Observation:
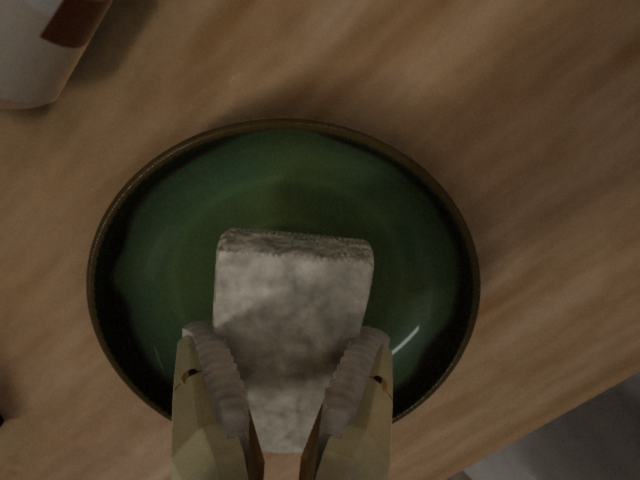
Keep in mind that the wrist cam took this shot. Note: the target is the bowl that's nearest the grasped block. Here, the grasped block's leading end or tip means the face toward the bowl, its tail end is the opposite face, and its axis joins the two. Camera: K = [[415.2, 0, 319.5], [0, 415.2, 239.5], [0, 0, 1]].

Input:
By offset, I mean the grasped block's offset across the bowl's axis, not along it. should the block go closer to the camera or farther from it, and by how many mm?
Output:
closer to the camera, 3 mm
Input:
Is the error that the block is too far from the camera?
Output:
Yes
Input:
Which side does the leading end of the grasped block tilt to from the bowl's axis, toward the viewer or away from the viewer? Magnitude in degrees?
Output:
4° away
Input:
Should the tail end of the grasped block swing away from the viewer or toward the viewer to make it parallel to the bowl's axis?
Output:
Away
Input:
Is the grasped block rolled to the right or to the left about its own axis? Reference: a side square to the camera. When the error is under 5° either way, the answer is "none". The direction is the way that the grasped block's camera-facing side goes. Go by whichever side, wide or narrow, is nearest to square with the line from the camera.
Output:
none
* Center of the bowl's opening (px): [288, 317]
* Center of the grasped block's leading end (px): [288, 329]
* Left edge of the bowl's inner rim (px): [96, 311]
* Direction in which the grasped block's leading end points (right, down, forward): [-0.04, -0.36, 0.93]
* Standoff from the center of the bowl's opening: 5 mm
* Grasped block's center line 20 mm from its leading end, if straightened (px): [287, 355]
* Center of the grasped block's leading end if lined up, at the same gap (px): [288, 323]
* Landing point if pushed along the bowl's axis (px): [289, 322]
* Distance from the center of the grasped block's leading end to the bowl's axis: 3 mm
